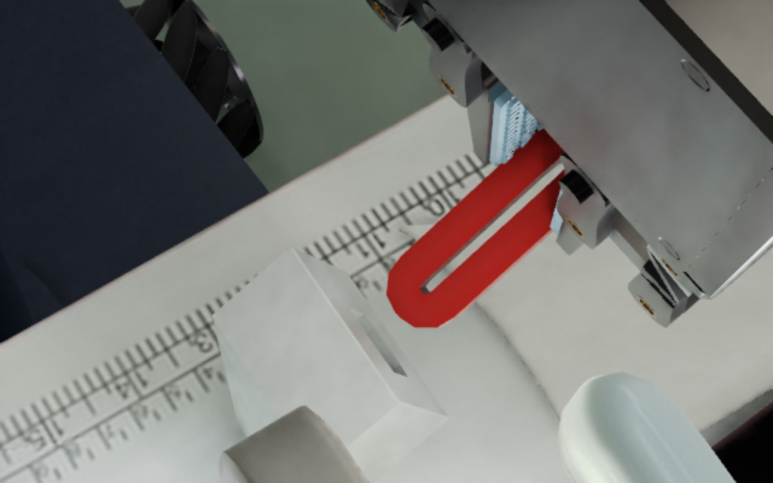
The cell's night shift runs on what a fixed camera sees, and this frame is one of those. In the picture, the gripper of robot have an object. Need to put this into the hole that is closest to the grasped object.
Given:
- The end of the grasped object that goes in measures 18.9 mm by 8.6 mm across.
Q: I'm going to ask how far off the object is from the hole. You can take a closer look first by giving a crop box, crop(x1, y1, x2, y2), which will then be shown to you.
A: crop(230, 93, 620, 483)
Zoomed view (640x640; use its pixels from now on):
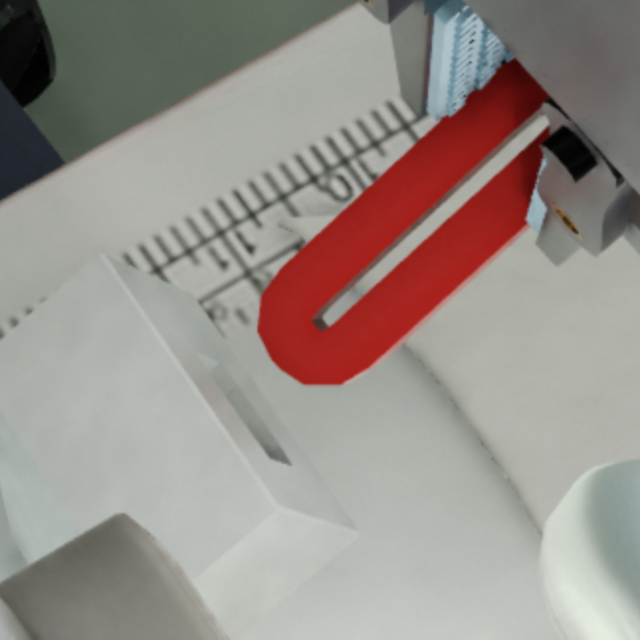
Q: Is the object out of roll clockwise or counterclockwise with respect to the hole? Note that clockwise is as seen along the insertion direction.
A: Counterclockwise
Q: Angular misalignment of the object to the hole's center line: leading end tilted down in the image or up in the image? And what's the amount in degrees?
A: Down, 1.8°
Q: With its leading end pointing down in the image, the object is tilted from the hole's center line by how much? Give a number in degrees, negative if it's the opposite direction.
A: 1.8
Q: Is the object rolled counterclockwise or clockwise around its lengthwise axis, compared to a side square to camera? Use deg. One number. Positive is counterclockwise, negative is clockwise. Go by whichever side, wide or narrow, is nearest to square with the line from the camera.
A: -6.3
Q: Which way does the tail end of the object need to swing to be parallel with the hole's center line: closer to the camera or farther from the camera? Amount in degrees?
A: Closer, 0.4°
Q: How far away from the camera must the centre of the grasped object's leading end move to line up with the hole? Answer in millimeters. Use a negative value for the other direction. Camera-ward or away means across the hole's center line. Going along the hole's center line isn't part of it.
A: -3.8
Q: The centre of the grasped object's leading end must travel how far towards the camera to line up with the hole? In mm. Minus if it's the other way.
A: 3.8
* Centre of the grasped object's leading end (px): [280, 362]
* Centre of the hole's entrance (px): [244, 409]
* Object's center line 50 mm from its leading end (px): [539, 125]
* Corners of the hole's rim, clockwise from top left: [194, 351], [221, 362], [295, 467], [268, 457]
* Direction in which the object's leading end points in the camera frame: [-0.72, 0.67, 0.18]
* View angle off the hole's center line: 76.8°
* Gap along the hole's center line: 7.7 mm
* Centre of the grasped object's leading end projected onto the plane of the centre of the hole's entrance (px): [241, 396]
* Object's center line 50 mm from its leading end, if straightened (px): [546, 134]
